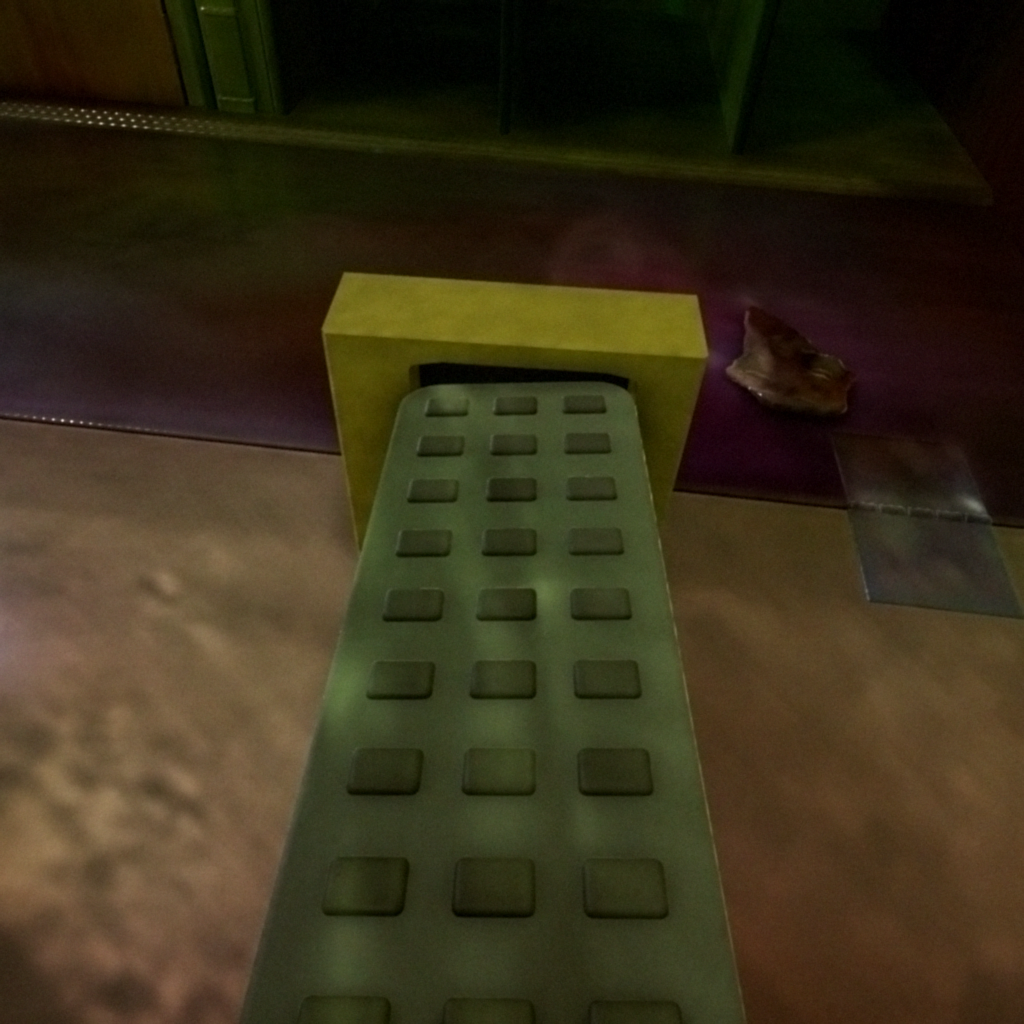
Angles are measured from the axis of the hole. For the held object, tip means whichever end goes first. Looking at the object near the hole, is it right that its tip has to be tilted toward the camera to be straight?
Yes
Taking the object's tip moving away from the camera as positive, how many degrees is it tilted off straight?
7°
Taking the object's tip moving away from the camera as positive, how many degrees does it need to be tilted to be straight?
-7°
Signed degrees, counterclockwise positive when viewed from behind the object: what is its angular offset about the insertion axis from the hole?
+5
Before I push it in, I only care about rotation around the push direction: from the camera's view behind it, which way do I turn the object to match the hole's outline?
Clockwise
